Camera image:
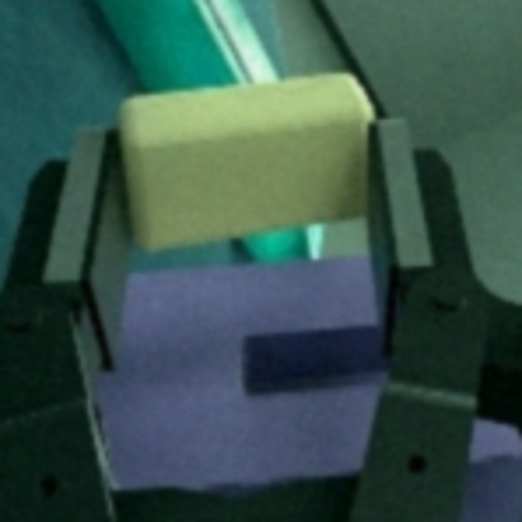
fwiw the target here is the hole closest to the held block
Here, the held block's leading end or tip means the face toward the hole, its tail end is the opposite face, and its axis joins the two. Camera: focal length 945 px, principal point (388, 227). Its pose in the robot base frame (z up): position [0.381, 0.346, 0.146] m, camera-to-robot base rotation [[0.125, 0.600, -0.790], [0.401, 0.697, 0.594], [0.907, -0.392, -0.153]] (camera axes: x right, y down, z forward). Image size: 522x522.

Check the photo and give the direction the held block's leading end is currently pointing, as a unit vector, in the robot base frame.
[0.04, 0.91, -0.42]
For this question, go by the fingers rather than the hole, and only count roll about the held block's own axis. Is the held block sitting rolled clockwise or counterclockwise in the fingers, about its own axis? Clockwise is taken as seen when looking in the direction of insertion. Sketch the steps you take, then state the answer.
Across its leading end, its midline runs from (135, 235) to (360, 200)
Square in the fingers, that would run from (135, 222) to (363, 212)
So it's rolled about 11° counterclockwise
So: counterclockwise
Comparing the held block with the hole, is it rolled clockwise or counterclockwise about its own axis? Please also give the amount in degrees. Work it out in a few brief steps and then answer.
Across its leading end, its midline runs from (135, 235) to (360, 200)
Matched to the hole, that would run from (135, 224) to (363, 210)
So it's rolled about 10° counterclockwise
So: 10° counterclockwise
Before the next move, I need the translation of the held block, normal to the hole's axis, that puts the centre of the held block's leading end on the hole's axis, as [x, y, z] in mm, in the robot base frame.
[2.1, 6.8, 15.4]
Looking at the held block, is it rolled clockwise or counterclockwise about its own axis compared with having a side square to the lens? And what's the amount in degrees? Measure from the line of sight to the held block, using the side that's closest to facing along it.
8° counterclockwise
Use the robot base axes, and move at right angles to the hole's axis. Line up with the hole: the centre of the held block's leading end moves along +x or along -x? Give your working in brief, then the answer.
Move right ≈ 16.8 mm, along [0.01, 0.41, 0.91]
Move farther from the camera ≈ -2.0 mm, along [-1.00, 0.00, 0.01]
x: 16.8 × 0.01 + -2.0 × -1.0 = 2.2 mm
So: +x
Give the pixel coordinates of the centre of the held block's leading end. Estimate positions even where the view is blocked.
(251, 217)
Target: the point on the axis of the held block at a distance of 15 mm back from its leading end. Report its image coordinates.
(245, 147)
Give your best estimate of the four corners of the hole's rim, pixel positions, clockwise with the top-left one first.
(237, 336), (446, 318), (461, 376), (237, 396)
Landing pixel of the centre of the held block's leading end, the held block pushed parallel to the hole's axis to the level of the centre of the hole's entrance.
(266, 356)
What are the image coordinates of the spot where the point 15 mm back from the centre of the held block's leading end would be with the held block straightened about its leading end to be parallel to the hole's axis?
(243, 149)
